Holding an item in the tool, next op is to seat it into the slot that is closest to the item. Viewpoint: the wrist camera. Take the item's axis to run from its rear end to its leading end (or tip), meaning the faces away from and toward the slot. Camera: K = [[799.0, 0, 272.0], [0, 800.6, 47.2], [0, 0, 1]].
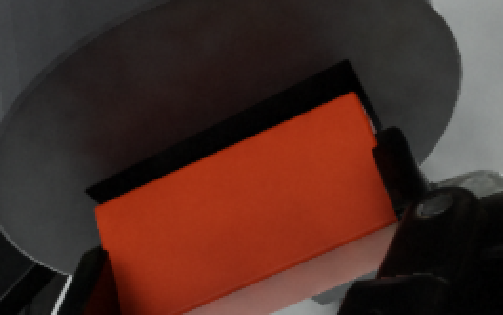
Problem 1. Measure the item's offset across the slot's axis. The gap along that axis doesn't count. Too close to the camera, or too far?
Too close.
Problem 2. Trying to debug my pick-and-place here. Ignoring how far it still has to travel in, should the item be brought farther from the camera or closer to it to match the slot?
Farther
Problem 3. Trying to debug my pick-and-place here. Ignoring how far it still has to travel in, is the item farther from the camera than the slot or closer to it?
Closer
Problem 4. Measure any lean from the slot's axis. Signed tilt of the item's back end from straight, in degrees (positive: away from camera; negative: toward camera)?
+10°
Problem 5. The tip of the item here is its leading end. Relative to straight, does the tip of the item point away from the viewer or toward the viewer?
toward
